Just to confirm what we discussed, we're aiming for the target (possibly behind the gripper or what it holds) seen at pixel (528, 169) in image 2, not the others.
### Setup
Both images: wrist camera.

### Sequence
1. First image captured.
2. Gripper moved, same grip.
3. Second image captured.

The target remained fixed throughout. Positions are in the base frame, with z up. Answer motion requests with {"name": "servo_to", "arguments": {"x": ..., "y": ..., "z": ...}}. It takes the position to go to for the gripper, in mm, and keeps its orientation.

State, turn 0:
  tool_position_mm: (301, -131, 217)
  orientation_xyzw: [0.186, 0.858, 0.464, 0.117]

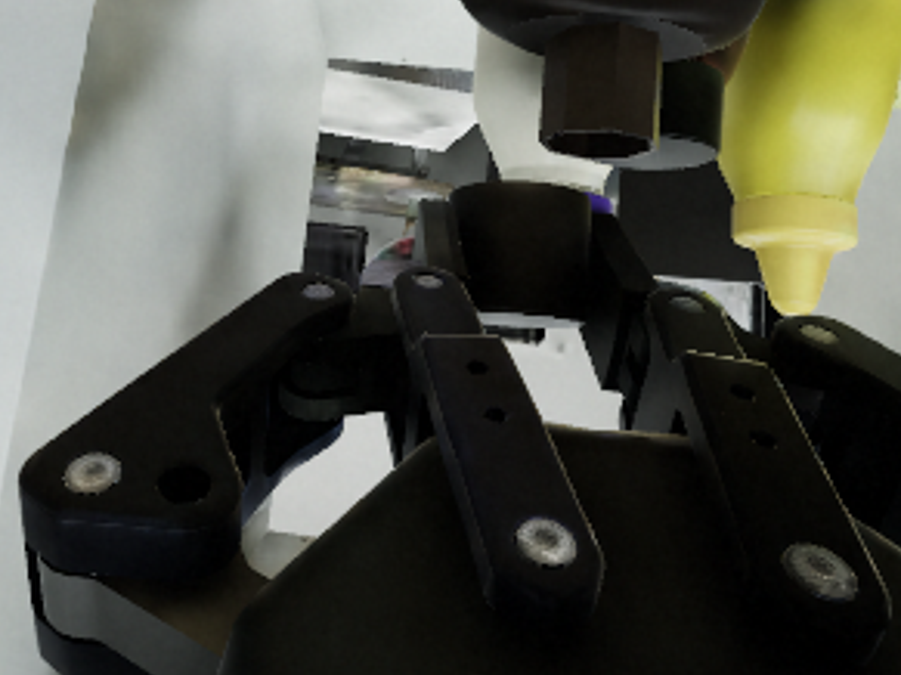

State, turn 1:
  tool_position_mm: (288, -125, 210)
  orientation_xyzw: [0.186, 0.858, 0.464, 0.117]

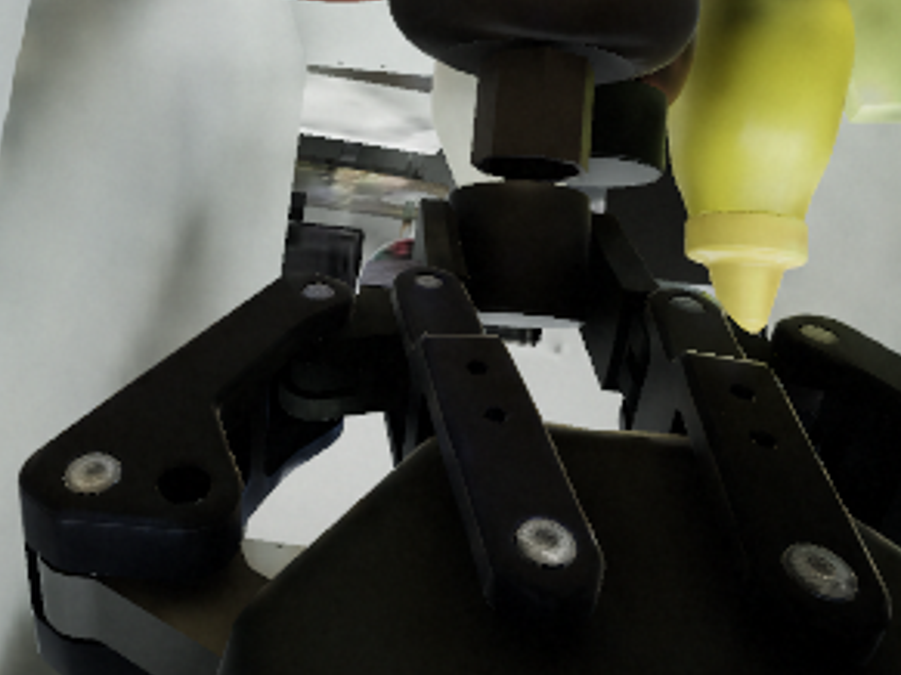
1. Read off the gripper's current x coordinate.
288

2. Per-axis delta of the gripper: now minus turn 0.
(-13, 6, -7)

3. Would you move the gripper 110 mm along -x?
{"name": "servo_to", "arguments": {"x": 178, "y": -125, "z": 210}}
